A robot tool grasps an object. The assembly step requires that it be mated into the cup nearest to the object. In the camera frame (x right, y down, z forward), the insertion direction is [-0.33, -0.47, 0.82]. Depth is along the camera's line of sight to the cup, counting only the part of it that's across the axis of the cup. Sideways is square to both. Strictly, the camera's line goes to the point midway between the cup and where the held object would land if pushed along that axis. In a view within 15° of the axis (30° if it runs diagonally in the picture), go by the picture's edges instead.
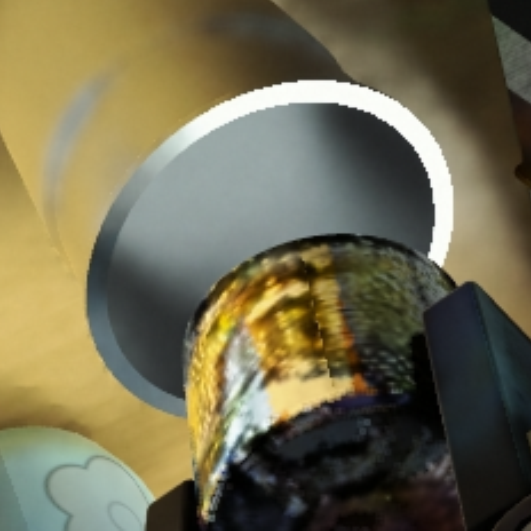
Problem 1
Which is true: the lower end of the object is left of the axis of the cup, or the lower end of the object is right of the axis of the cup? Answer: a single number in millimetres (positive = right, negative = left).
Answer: -1.6
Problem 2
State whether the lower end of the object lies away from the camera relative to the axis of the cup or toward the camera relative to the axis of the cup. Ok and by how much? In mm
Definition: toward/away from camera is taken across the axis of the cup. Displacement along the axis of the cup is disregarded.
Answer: 2.9 mm toward
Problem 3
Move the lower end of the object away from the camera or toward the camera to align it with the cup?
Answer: Away
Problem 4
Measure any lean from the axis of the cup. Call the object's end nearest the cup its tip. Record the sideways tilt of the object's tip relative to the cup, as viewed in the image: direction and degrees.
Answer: Right, 15°
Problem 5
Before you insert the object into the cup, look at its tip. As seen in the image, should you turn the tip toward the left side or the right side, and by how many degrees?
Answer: The left side, 15 degrees
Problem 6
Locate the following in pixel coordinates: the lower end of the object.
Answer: [325, 346]
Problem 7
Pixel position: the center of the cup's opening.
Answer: [275, 260]
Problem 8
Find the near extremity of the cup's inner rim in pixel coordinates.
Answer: [186, 143]
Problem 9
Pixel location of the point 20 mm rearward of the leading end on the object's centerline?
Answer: [354, 459]
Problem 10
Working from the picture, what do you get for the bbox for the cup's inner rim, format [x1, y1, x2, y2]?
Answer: [106, 99, 433, 404]
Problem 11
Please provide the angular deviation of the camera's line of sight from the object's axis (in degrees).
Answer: 43
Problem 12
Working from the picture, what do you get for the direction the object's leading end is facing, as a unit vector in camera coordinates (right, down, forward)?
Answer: [-0.06, -0.55, 0.83]
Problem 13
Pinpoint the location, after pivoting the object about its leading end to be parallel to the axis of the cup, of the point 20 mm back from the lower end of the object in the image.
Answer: [399, 444]
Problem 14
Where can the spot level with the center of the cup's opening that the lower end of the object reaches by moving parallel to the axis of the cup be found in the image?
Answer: [256, 255]
